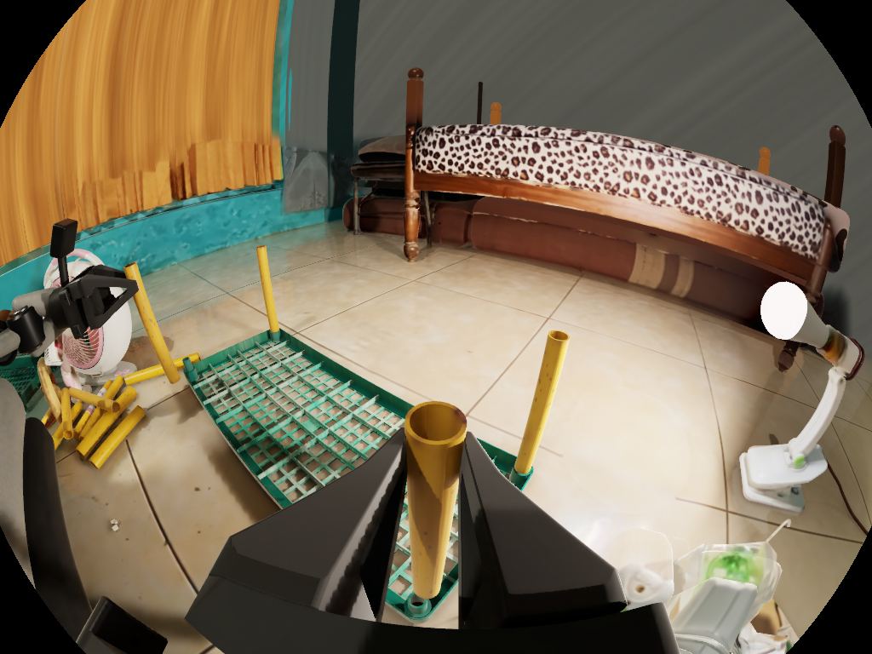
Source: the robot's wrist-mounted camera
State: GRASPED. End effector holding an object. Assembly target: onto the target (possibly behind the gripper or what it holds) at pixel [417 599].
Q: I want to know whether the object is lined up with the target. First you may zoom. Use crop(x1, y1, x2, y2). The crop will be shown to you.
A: crop(380, 530, 480, 630)
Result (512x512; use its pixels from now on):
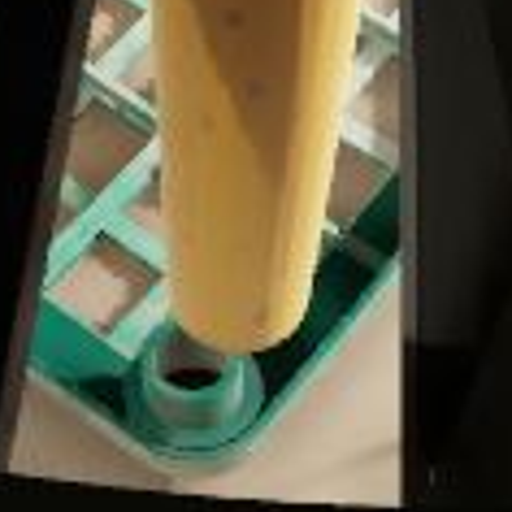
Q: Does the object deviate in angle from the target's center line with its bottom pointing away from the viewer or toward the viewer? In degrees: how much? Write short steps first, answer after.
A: Bottom at x=238, y=292
50 mm back along its center line: x=244, y=181
If it were straight, that would be at x=242, y=175
The difference has a component of 6.9 px toward the viewer
At about 7.29 px/mm, that's 6.9 / 7.29 = 0.9 mm
Its tail end leans asin(0.9 / 50) = 1° that way, so its bottom points away from the viewer
=> 1° away
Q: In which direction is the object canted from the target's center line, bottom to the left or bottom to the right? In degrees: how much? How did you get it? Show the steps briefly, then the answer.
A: Bottom at x=238, y=292
50 mm back along its center line: x=244, y=181
If it were straight, that would be at x=242, y=175
The difference has a component of 2.3 px to the right
At about 8.55 px/mm, that's 2.3 / 8.55 = 0.3 mm
Its tail end leans asin(0.3 / 50) = 0° that way
=> 0°
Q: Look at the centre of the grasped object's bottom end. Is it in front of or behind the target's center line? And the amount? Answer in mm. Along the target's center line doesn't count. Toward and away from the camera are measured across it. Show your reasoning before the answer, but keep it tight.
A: Bottom at x=238, y=292, target at x=191, y=357
Gap along the axis ≈ 33.0 mm
Pushed straight on, it lands at x=236, y=349
Its miss has a component of 7.9 px away from the viewer
Scale that way ≈ 5.52 px/mm
Offset = 7.9 / 5.52 = 1.4 mm
=> 1.4 mm behind
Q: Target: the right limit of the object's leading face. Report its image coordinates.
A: x=308, y=291
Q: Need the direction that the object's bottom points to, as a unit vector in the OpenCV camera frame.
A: [-0.04, 0.88, 0.48]
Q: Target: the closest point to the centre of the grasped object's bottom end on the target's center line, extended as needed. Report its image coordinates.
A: x=188, y=301
